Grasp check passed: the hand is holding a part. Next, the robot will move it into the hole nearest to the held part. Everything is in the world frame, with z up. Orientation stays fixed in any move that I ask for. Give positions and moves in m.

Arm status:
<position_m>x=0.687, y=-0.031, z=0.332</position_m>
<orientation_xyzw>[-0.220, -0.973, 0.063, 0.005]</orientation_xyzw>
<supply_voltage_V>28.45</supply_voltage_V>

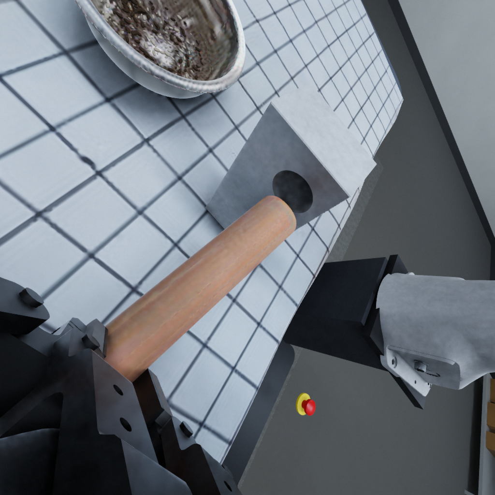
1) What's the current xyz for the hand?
x=0.687, y=-0.031, z=0.332
